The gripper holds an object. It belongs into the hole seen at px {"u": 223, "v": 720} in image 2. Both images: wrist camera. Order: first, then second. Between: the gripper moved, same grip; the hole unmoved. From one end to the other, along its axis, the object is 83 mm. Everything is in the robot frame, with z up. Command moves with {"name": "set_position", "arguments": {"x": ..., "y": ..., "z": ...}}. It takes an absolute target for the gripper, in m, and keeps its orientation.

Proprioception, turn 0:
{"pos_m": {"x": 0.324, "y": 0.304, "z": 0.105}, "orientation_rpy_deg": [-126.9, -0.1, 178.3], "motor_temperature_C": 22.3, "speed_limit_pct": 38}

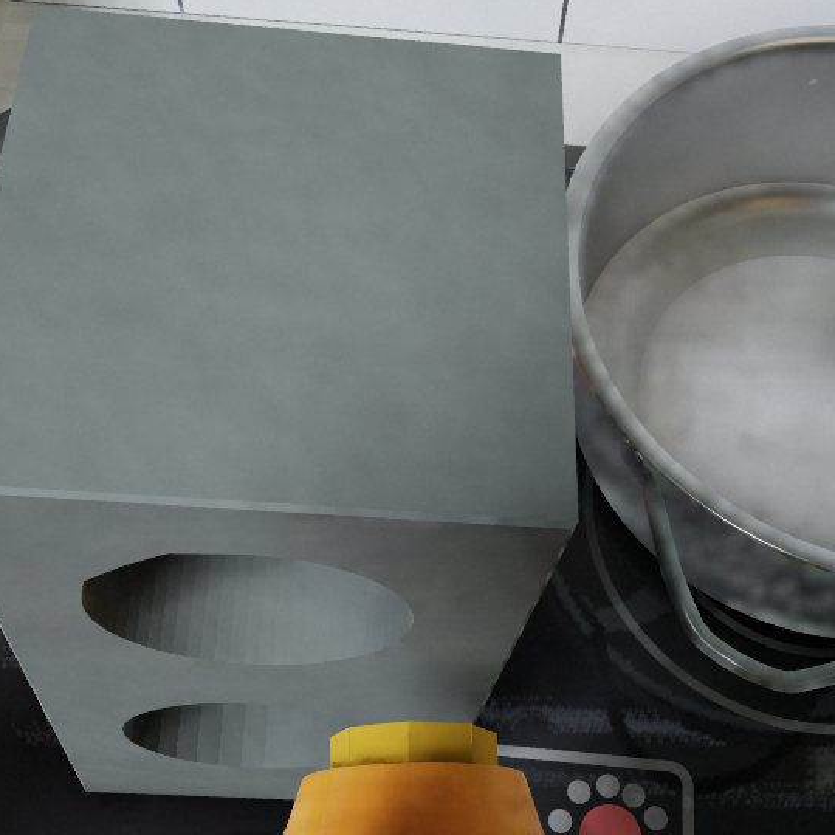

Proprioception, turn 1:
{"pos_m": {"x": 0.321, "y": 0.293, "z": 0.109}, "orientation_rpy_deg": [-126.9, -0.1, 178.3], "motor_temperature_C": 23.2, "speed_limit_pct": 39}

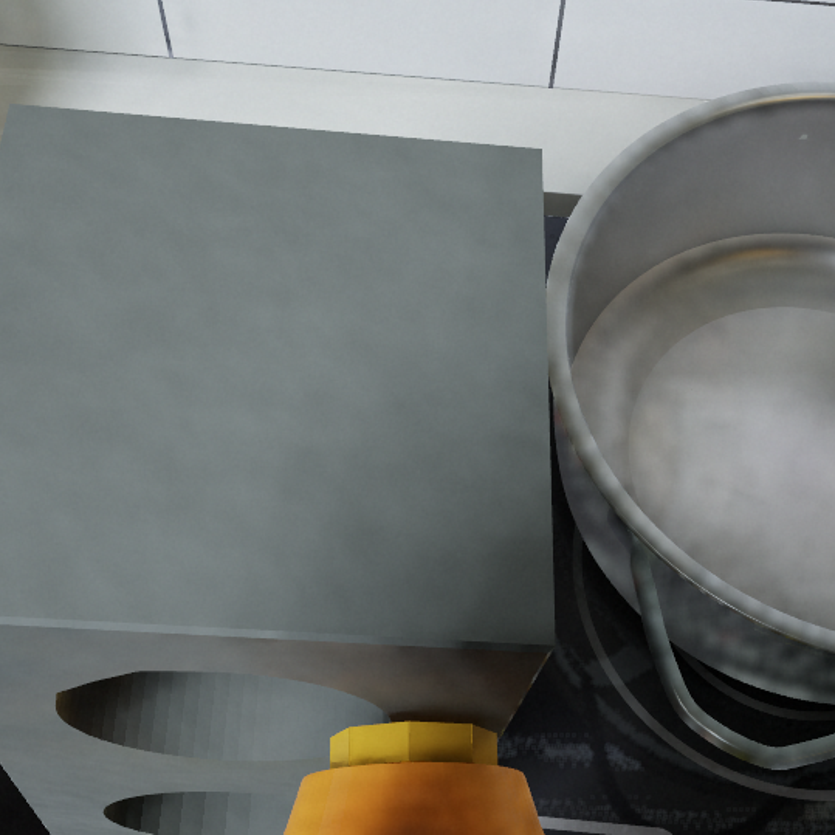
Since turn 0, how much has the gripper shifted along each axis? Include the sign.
{"x": -0.003, "y": -0.011, "z": 0.004}
